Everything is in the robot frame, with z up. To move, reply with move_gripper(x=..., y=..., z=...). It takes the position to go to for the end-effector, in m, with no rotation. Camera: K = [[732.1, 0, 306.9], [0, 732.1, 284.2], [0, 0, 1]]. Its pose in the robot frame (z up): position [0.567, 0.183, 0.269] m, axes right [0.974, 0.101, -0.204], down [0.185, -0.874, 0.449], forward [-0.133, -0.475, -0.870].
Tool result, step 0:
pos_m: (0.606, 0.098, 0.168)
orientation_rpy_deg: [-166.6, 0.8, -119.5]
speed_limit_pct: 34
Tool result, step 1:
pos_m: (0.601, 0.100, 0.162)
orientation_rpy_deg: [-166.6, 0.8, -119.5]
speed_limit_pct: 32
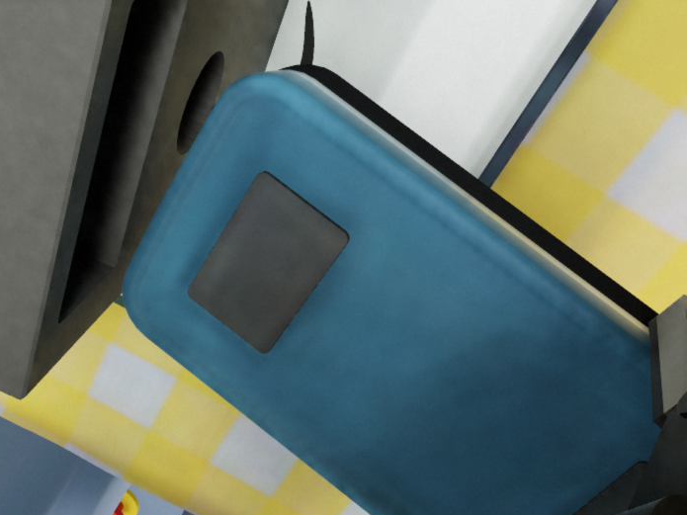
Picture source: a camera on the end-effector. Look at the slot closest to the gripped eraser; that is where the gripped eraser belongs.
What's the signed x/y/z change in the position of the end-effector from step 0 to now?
(-0.005, 0.002, -0.006)

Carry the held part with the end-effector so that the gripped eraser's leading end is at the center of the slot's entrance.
move_gripper(x=0.593, y=0.105, z=0.174)

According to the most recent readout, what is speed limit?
32%

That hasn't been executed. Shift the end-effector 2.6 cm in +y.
move_gripper(x=0.601, y=0.126, z=0.162)
